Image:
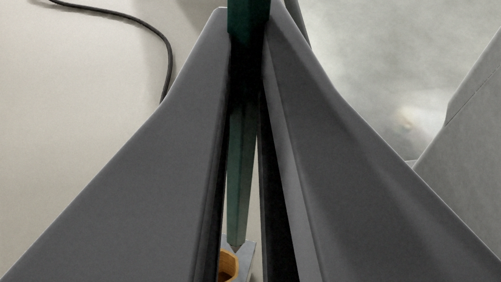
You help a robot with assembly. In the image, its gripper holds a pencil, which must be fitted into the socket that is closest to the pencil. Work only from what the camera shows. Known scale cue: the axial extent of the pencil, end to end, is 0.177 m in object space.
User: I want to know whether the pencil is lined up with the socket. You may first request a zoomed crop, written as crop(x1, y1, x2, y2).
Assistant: crop(180, 182, 280, 282)
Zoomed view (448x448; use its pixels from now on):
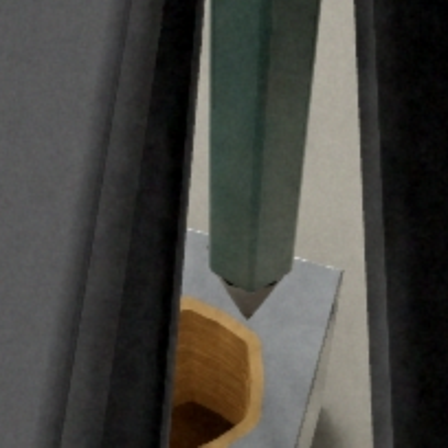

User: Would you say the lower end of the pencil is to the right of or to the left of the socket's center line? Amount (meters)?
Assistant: right, 0.0055 m

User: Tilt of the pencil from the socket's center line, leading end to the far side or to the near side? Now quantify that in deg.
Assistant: near side, 1°

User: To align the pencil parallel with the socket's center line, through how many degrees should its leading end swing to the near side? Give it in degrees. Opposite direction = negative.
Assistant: -1

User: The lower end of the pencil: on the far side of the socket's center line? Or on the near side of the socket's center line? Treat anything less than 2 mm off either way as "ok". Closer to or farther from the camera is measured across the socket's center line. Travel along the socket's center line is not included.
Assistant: far side

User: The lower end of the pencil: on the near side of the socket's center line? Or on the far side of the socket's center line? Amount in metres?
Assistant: far side, 0.0042 m

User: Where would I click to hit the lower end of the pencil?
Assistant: [247, 317]

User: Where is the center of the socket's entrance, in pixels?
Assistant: [184, 379]

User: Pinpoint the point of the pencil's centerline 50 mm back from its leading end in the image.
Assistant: [259, 87]

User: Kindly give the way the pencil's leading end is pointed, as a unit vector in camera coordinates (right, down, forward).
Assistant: [-0.04, 0.51, 0.86]

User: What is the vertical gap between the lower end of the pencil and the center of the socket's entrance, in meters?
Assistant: 0.0043 m

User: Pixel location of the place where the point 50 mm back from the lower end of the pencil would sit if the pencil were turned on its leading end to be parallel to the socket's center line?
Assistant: [257, 95]

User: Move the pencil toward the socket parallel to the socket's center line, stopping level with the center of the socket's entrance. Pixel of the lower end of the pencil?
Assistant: [246, 332]
